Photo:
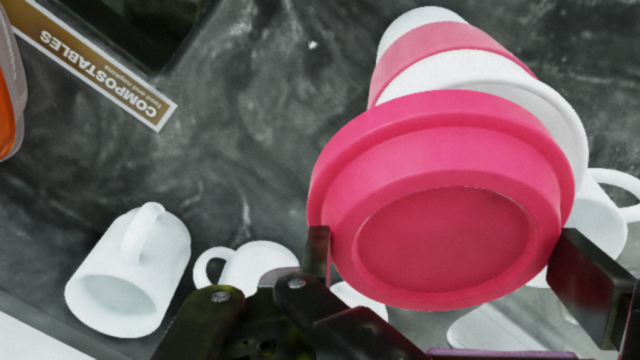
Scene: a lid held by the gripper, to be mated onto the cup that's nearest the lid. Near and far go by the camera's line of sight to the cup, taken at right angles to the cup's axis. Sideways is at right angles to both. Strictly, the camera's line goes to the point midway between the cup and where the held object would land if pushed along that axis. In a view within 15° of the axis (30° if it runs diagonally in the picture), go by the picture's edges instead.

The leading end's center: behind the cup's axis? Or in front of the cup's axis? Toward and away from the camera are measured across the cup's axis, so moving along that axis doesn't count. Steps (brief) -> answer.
Leading end at (430, 192), cup at (470, 180)
Gap along the axis ≈ 10.6 mm
Pushed straight on, it lands at (426, 178)
Its miss has a component of 13.6 px toward the viewer
Scale that way ≈ 2.01 px/mm
Offset = 13.6 / 2.01 = 6.8 mm
Answer: In front

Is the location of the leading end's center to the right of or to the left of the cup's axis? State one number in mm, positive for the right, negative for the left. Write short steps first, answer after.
Leading end at (430, 192), cup at (470, 180)
Gap along the axis ≈ 10.6 mm
Pushed straight on, it lands at (426, 178)
Its miss has a component of 41.5 px to the left
Scale that way ≈ 2.53 px/mm
Offset = 41.5 / 2.53 = 16.4 mm
Answer: -16.4

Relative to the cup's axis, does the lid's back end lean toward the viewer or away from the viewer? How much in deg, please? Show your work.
If it were straight, the lid would be seen about 36° from end-on
It's seen about 45° from end-on
Its back end leans 45 - 36 = 9° away from the viewer, so its leading end points toward the viewer
Answer: Away, 9°
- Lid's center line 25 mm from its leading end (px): (440, 242)
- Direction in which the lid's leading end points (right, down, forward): [0.04, -0.68, 0.74]
